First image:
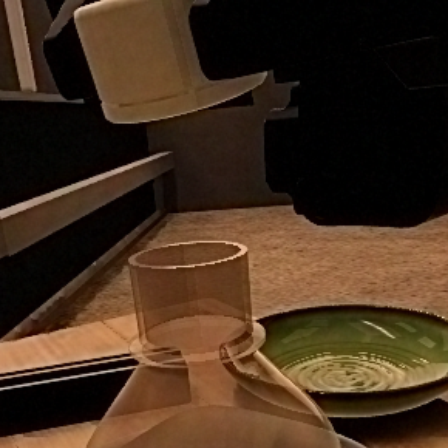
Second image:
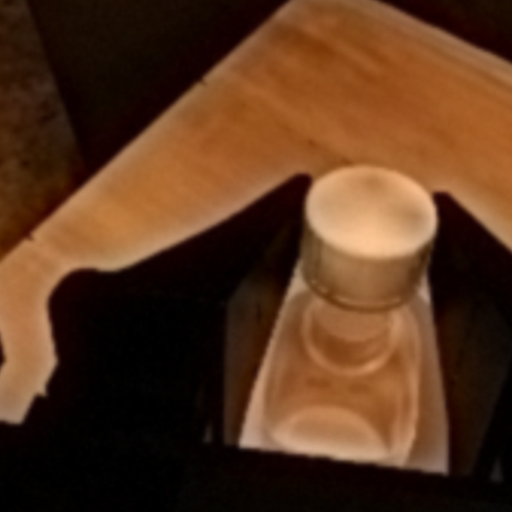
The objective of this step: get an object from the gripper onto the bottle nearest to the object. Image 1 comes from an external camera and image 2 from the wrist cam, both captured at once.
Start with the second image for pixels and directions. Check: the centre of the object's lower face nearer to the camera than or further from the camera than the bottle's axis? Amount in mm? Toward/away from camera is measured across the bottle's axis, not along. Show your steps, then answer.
The second image: leading end at (362, 263), bottle at (354, 300)
The first image: leading end at (186, 97), bottle at (187, 253)
Let g be the gap along the axis, d the offset away from the second image's camera, and s the offset to the right in the second image
s ≈ 0.4 mm
In the second image it looks 9.2 mm out along the axis: 0.45 g + 0.89 d = 9.2
In the first image it looks 29.9 mm out along the axis: 0.98 g - 0.14 d + 0.13 s = 29.9
Solving: g = 29.8 mm, d = -4.7 mm
Answer: Nearer, 4.7 mm
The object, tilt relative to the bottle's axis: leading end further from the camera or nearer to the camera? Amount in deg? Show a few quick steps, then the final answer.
If it were straight, the object would be seen about 30° from end-on
It's seen about 44° from end-on
Its top leans 44 - 30 = 14° further from the camera, so its leading end points nearer to the camera
Answer: Nearer, 14°
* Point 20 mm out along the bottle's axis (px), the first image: (177, 151)
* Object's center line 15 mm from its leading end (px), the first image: (164, 11)
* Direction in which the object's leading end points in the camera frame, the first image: [0.23, 0.81, 0.54]
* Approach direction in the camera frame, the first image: [0.08, 0.92, 0.38]
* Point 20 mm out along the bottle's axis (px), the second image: (360, 265)
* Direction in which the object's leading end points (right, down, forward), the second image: [-0.10, 0.79, 0.60]
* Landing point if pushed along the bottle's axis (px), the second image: (353, 314)
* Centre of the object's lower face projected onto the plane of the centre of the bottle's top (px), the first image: (200, 248)
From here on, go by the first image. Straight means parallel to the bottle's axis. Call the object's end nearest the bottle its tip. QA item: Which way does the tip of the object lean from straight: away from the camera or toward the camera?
The tip leans 11° away from the camera.
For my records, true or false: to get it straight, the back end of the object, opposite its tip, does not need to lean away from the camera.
False
